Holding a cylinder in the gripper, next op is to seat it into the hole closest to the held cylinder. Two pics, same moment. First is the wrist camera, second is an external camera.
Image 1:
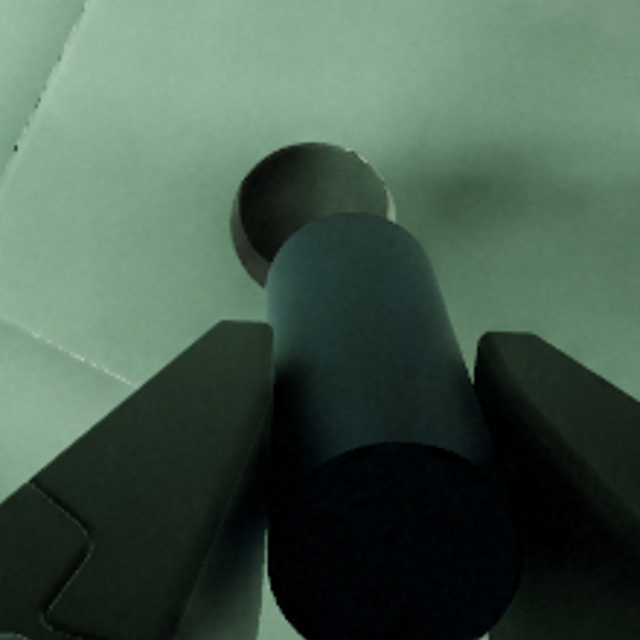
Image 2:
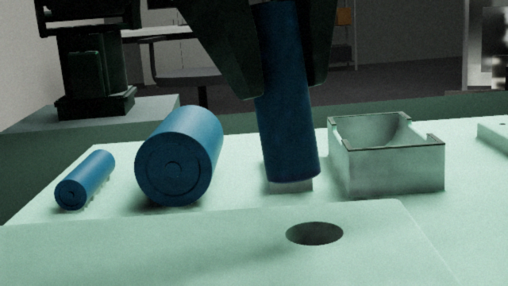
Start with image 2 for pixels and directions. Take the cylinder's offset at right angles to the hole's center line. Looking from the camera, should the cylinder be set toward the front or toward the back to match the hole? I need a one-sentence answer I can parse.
It should be set toward the front.
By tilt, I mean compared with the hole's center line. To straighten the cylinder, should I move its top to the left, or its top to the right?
Top to the right
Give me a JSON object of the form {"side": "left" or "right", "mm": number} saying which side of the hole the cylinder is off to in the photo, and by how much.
{"side": "left", "mm": 4.9}
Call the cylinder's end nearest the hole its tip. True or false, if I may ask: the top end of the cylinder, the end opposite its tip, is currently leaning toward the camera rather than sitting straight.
False
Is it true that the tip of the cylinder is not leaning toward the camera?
No
